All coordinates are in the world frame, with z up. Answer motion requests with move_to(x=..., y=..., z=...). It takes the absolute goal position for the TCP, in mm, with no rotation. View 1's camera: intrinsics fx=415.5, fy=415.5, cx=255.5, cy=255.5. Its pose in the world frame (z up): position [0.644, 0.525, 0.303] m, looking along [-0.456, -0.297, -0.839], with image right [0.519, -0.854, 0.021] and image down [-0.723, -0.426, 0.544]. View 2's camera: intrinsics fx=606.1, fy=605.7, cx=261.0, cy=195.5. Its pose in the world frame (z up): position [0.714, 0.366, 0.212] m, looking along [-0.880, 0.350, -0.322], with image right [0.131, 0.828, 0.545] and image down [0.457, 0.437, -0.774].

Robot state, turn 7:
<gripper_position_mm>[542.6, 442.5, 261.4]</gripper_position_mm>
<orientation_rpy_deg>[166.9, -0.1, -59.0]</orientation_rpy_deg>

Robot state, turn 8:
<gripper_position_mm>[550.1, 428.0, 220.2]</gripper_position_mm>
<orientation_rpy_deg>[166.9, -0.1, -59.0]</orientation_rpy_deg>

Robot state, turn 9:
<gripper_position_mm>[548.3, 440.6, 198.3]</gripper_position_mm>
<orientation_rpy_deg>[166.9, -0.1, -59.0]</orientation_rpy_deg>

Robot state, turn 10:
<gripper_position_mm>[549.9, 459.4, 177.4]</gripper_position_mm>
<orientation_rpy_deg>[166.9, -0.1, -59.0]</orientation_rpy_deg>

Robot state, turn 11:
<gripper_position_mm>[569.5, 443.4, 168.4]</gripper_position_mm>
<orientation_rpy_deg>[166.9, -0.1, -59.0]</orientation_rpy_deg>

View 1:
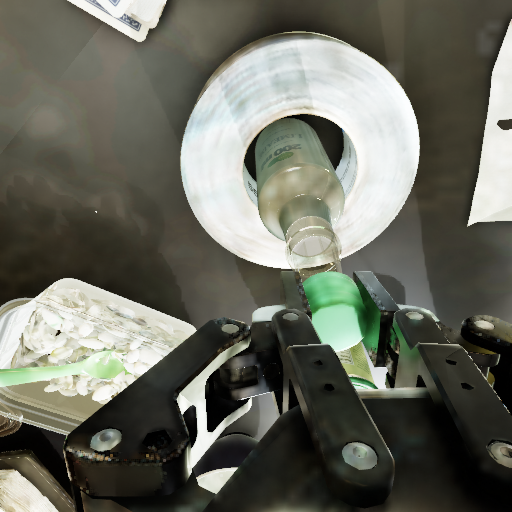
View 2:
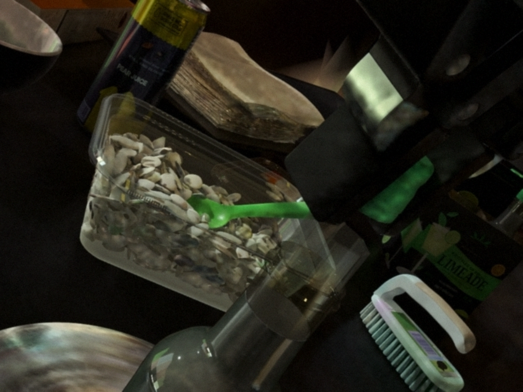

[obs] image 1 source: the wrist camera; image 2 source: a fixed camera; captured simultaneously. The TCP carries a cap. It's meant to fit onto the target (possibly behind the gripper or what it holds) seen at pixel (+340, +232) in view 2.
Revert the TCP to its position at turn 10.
move_to(x=549.9, y=459.4, z=177.4)
